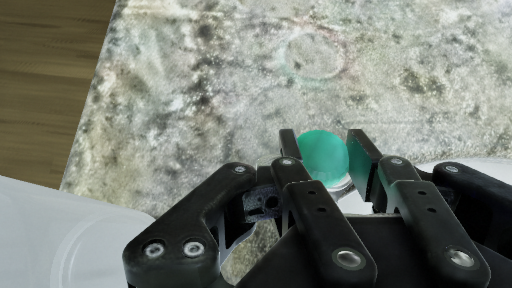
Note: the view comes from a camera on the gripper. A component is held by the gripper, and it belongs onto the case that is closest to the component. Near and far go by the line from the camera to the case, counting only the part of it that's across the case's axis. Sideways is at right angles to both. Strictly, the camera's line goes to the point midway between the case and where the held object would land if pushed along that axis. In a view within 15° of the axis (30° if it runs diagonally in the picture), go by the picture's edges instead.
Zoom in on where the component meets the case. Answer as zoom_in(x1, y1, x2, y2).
zoom_in(230, 80, 390, 240)
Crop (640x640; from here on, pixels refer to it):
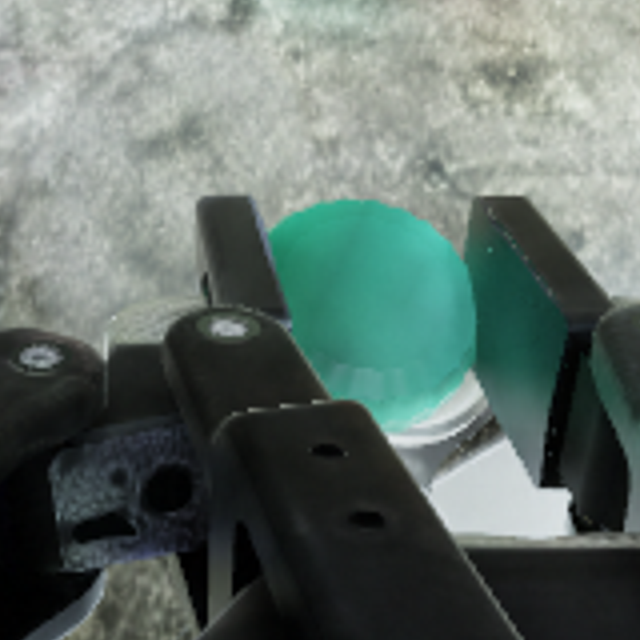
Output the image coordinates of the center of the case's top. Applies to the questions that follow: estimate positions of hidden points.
(409, 339)
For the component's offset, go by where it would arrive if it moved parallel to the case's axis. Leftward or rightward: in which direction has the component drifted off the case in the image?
Leftward
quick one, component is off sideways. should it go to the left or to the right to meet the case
to the right
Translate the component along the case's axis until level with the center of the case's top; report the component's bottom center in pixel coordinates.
(345, 338)
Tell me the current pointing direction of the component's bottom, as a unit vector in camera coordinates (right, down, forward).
[-0.04, 0.48, 0.88]
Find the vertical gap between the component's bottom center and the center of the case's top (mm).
6.9
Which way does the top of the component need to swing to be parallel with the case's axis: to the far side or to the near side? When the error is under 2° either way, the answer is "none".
Near side
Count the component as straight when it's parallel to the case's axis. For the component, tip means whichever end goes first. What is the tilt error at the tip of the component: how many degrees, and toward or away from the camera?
13° toward the camera
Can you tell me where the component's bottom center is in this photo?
(350, 325)
